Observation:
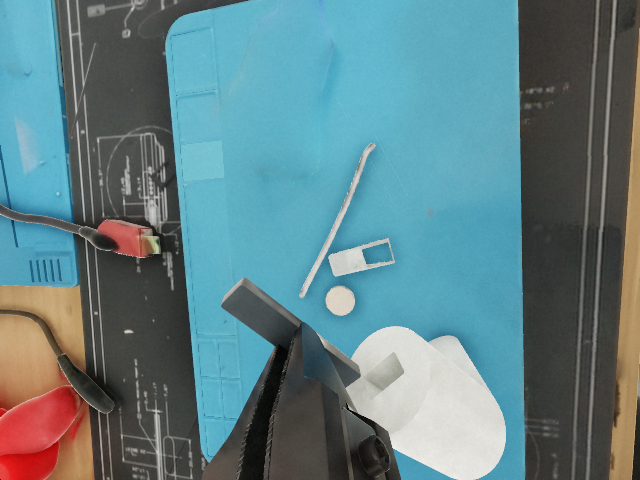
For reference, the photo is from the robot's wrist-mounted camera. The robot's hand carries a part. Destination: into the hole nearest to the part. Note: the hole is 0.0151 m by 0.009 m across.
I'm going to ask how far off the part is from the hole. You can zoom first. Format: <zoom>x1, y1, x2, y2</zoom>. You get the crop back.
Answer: <zoom>260, 250, 470, 460</zoom>
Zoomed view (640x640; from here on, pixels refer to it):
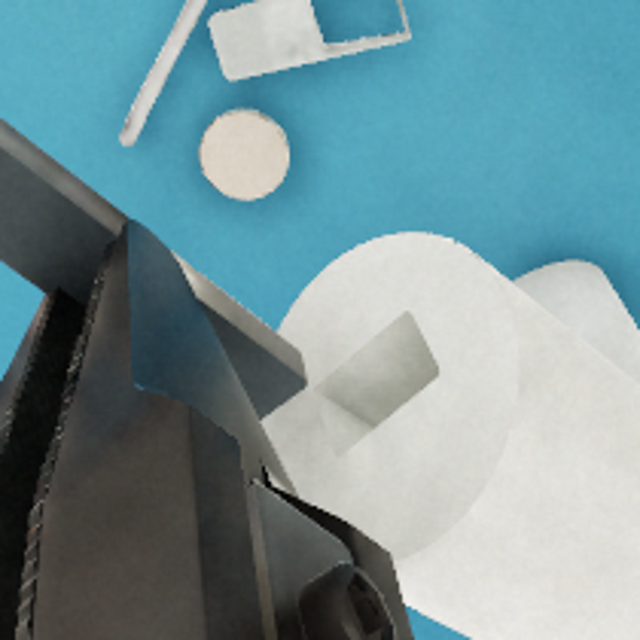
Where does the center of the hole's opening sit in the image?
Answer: [373, 381]
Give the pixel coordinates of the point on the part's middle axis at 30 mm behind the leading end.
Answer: [70, 243]
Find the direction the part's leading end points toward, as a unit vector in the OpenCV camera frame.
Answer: [0.69, 0.64, 0.33]
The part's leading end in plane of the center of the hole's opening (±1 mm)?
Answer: No
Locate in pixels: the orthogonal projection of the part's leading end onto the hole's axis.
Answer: [330, 353]
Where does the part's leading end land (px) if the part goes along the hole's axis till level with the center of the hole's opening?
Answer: [318, 421]
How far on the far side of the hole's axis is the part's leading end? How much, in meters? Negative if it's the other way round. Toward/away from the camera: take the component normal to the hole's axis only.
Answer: 0.005
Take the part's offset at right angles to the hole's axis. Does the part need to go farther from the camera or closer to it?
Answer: Closer to the camera, by 5 mm.
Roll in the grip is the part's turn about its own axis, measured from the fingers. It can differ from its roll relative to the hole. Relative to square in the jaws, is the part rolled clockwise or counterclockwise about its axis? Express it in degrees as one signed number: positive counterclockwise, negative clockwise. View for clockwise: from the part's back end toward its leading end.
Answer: -1
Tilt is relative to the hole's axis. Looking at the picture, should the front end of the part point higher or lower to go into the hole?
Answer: higher
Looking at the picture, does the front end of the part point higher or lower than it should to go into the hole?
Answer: lower
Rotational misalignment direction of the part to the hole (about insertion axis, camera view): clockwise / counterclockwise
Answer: clockwise
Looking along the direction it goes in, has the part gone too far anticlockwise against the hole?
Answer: No
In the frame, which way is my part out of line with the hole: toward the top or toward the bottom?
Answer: bottom
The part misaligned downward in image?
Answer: Yes
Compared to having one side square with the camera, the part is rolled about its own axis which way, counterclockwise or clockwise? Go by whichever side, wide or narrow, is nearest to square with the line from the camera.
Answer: Clockwise
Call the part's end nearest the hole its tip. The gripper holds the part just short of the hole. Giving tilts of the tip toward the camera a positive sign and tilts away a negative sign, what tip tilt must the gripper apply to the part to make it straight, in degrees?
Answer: -3°
